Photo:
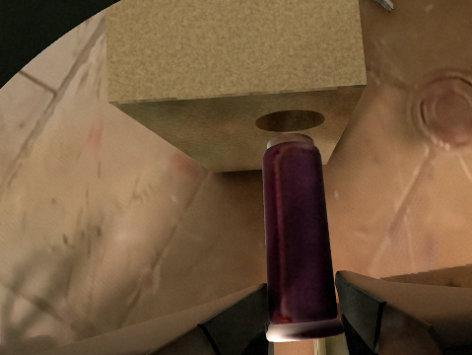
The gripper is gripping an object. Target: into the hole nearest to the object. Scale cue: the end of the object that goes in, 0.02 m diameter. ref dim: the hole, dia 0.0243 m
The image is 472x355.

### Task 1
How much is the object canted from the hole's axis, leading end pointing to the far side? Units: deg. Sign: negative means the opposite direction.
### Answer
+12.3
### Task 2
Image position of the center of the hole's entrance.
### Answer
(290, 122)
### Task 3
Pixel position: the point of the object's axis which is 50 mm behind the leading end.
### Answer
(301, 294)
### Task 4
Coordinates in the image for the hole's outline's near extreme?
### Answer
(289, 110)
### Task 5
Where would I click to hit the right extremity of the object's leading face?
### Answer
(314, 141)
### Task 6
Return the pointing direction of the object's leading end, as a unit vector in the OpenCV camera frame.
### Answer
[-0.08, -0.95, 0.31]
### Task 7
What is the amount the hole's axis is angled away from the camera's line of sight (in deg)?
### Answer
72.5 degrees
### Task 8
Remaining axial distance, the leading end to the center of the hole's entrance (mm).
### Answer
7.7 mm
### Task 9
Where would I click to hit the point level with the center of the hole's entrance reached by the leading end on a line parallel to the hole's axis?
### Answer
(288, 121)
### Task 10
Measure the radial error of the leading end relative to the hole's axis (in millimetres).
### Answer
0.6 mm
